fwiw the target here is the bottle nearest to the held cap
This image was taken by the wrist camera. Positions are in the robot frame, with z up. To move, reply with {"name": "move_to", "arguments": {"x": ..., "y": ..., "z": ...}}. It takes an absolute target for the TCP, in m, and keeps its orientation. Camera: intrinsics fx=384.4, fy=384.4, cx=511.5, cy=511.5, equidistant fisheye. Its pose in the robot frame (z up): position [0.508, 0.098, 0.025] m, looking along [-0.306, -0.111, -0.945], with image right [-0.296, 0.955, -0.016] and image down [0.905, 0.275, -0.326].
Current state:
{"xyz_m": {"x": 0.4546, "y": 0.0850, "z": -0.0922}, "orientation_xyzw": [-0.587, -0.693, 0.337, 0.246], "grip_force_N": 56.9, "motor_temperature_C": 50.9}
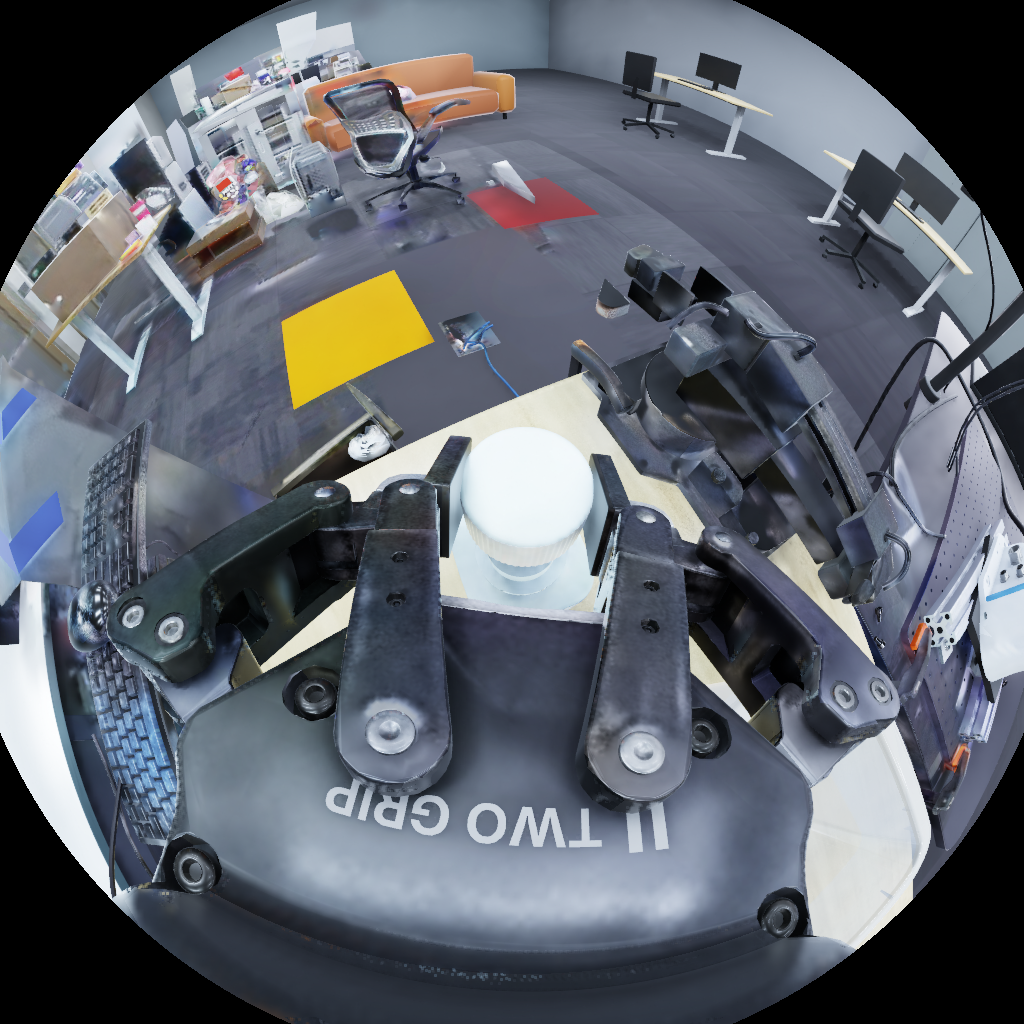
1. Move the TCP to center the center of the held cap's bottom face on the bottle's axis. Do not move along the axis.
{"name": "move_to", "arguments": {"x": 0.4603, "y": 0.0860, "z": -0.0922}}
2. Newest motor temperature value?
50.9 C
